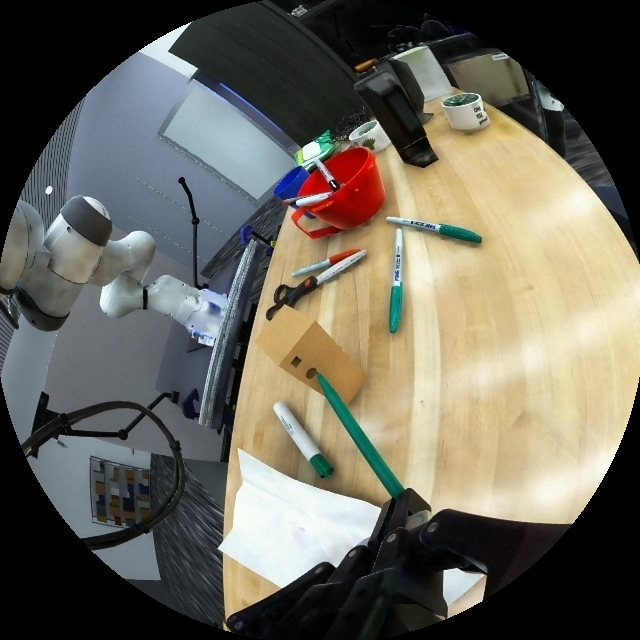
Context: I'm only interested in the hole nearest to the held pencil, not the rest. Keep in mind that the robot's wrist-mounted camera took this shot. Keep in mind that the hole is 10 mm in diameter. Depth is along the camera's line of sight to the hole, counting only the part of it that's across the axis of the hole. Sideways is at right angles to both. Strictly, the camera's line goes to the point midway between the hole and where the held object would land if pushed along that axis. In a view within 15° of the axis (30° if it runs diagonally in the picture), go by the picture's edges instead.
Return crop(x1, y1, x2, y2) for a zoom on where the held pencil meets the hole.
crop(260, 350, 360, 450)
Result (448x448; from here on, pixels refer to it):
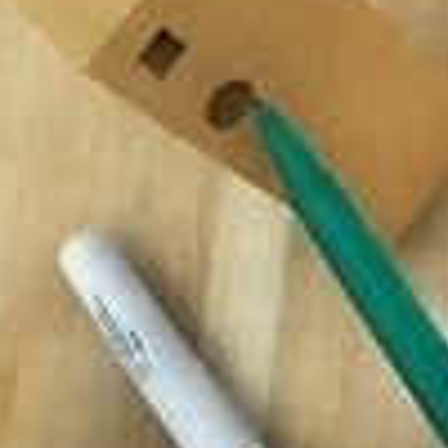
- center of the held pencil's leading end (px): (254,98)
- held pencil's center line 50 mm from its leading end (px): (401,326)
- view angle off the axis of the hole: 48 degrees
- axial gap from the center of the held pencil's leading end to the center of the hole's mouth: 2.8 mm
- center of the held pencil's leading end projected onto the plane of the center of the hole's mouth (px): (244,91)
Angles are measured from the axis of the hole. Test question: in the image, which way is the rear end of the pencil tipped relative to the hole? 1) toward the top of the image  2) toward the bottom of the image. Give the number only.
2
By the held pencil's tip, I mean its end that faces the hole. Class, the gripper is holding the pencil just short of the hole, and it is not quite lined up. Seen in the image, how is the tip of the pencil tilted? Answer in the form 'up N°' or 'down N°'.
up 16°
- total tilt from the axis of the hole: 16 degrees
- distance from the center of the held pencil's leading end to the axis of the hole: 3.5 mm
